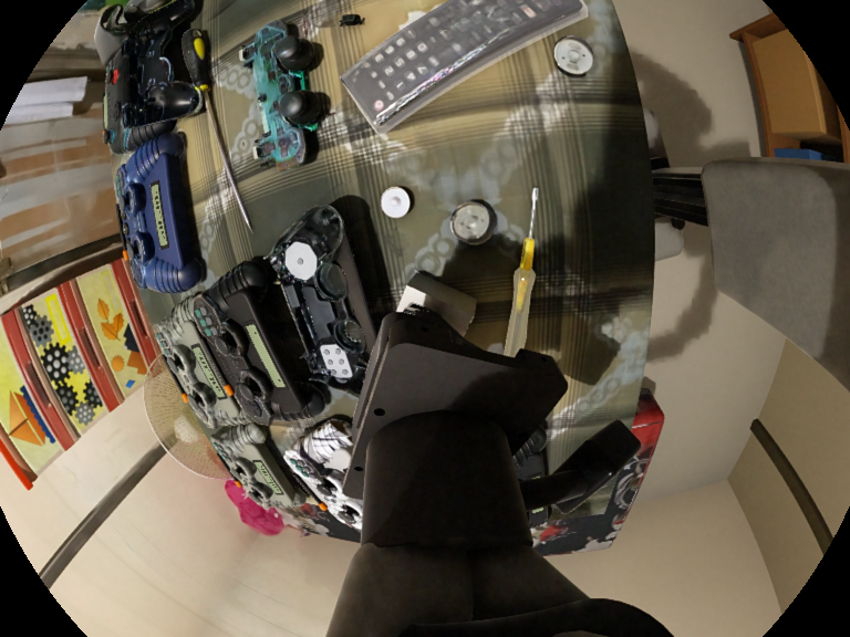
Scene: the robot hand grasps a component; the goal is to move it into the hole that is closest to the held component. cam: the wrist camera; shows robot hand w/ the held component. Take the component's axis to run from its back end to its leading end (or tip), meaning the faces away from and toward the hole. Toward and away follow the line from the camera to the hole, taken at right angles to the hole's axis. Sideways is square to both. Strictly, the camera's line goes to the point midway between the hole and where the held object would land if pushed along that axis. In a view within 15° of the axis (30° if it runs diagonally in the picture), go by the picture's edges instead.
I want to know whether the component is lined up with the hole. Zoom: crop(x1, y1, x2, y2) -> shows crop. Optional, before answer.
crop(370, 250, 490, 370)
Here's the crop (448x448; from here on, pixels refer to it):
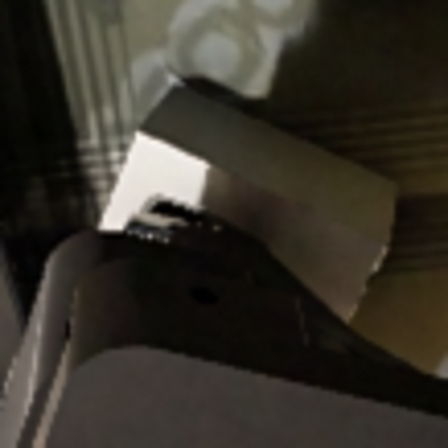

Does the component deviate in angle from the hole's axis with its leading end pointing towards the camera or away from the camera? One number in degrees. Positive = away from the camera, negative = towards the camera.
0

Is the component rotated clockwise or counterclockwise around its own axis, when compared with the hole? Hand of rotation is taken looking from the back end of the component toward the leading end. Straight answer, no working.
counterclockwise

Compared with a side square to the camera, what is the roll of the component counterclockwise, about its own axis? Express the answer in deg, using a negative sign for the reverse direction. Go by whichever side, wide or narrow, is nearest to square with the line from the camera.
19

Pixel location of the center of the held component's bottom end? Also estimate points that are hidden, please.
[176, 246]

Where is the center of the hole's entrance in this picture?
[196, 253]

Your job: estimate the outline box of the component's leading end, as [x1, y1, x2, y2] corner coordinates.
[124, 210, 231, 280]

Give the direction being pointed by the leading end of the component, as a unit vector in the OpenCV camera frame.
[0.20, -0.40, 0.89]

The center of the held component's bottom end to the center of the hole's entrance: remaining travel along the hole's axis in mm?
0 mm

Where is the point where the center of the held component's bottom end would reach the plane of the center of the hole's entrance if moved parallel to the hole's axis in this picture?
[177, 245]
